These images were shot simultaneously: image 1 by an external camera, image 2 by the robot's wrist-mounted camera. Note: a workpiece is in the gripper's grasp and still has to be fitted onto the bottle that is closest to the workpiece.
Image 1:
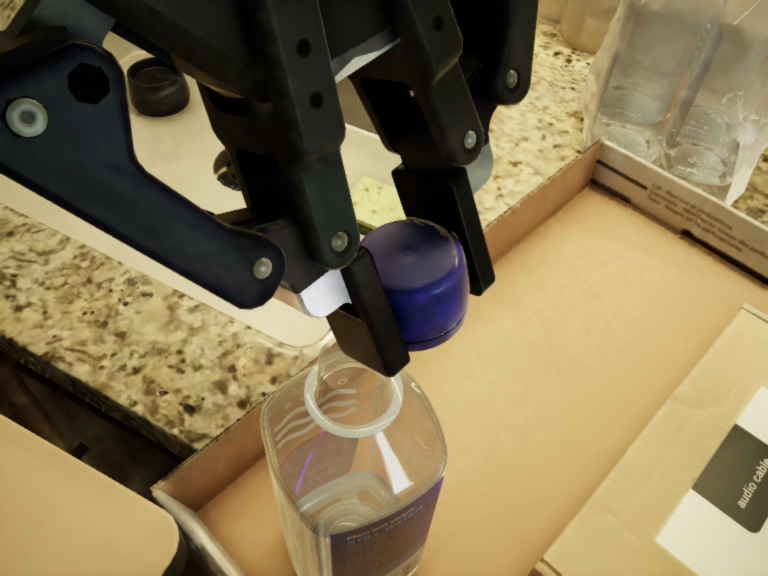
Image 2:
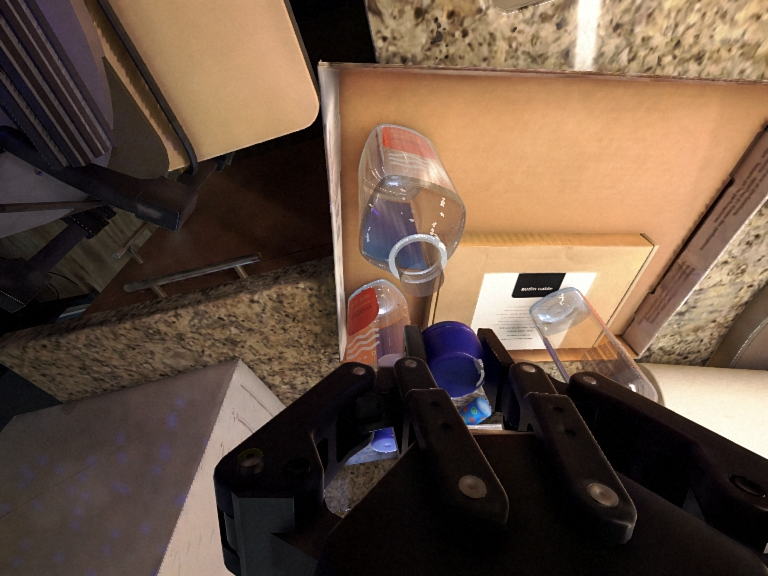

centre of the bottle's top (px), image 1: [354, 361]
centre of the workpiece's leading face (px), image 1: [413, 309]
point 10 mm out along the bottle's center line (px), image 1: [354, 343]
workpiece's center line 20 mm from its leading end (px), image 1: [407, 258]
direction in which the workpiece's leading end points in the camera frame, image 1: [0.10, 0.67, 0.73]
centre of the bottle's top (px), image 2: [422, 280]
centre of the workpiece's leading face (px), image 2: [446, 344]
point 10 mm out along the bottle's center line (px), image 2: [425, 293]
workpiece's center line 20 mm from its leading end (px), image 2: [453, 375]
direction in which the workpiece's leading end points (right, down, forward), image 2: [0.00, -0.52, 0.85]
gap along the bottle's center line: 31.8 mm
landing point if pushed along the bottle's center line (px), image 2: [435, 300]
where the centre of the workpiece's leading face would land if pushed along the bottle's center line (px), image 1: [405, 372]

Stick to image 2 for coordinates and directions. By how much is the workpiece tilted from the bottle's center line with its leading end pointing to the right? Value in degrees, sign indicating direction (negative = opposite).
1

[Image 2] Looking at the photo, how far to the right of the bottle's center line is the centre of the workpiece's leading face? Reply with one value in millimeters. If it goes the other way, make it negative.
4.0

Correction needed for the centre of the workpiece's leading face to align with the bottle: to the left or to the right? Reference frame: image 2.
left

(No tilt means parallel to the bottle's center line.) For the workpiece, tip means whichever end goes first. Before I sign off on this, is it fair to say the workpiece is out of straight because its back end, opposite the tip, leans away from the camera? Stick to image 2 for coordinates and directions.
No

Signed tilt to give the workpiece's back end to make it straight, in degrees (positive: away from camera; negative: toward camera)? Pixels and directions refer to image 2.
+9°

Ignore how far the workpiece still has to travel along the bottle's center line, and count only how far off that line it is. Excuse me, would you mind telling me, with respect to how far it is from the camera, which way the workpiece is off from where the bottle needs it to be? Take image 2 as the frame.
Too far from the camera

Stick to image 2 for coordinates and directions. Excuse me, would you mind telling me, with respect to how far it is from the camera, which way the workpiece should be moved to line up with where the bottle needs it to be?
Nearer the camera

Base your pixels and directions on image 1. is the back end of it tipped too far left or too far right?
left

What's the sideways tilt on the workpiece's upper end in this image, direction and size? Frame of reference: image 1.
Left, 9°
